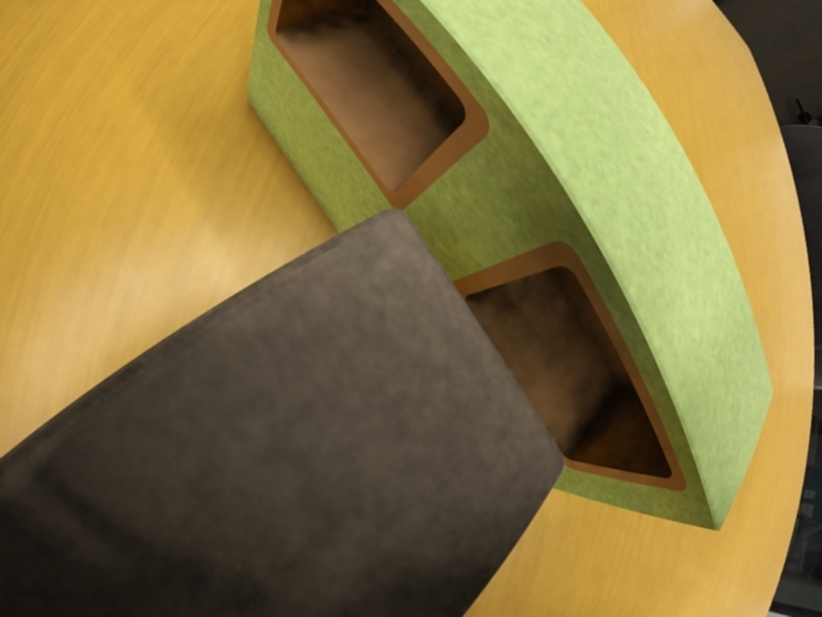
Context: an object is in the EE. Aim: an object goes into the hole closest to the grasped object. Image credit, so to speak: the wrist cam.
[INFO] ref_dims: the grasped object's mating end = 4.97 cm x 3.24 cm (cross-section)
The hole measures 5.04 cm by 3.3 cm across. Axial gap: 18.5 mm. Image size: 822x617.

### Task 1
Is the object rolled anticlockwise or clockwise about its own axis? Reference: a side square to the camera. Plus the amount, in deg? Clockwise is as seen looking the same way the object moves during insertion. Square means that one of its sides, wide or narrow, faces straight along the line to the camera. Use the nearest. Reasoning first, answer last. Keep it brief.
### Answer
Across its leading end, its midline runs from [354, 242] to [504, 461]
Square to the camera, that would run from [340, 263] to [531, 457]
So it's rolled about 17° clockwise
Answer: clockwise, 17°
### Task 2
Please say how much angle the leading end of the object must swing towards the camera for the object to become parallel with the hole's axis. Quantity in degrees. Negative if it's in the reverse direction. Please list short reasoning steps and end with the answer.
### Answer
If it were straight, the object would be seen about 69° from end-on
It's seen about 56° from end-on
Its rear end leans 69 - 56 = 13° nearer to the camera, so its leading end points further from the camera
Answer: 13
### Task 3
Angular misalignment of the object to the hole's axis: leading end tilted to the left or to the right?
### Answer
left
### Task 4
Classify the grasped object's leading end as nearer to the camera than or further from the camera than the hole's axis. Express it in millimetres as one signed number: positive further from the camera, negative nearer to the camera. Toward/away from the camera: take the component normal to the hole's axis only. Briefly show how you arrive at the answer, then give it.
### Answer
Leading end at [435, 360], hole at [569, 387]
Gap along the axis ≈ 18.5 mm
Pushed straight in, it lands at [502, 301]
Its miss has a component of 15.4 px nearer to the camera
Scale that way ≈ 2.79 px/mm
Offset = 15.4 / 2.79 = 5.5 mm
Answer: -5.5
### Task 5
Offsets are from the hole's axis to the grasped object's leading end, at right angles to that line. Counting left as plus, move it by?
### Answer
-21.5 mm
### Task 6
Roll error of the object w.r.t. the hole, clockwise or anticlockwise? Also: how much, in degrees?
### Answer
0°
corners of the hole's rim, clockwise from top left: [461, 297], [569, 262], [674, 479], [565, 459]
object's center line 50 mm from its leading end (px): [203, 572]
